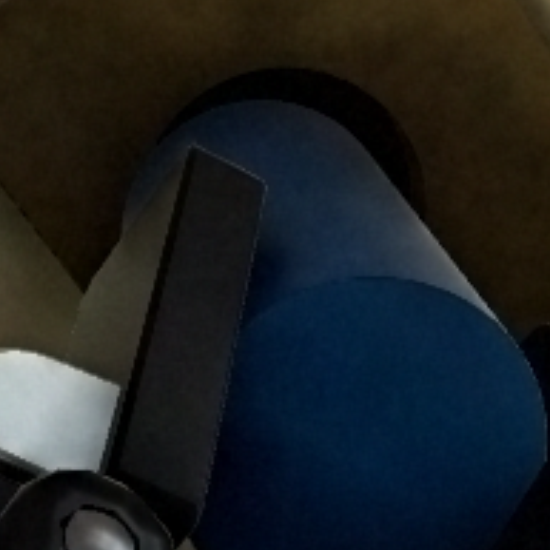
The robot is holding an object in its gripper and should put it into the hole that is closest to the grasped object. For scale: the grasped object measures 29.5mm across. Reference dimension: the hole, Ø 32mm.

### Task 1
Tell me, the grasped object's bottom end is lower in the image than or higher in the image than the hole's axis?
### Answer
lower

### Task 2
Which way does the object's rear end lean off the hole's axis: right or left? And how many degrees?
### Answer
right, 1.9 deg

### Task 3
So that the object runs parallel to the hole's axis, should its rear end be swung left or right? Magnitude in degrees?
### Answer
left, 1.9 deg

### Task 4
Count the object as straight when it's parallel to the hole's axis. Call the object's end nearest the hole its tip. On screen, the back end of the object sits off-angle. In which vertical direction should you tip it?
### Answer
Up

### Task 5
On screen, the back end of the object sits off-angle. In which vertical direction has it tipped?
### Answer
Down
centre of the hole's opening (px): [283, 212]
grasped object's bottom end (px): [257, 231]
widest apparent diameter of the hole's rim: 290 px
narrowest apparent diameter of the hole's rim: 280 px
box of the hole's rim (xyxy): [139, 68, 425, 350]
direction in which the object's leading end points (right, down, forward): [-0.14, -0.31, 0.94]
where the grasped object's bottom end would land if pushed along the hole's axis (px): [253, 224]
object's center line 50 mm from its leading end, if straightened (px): [320, 368]
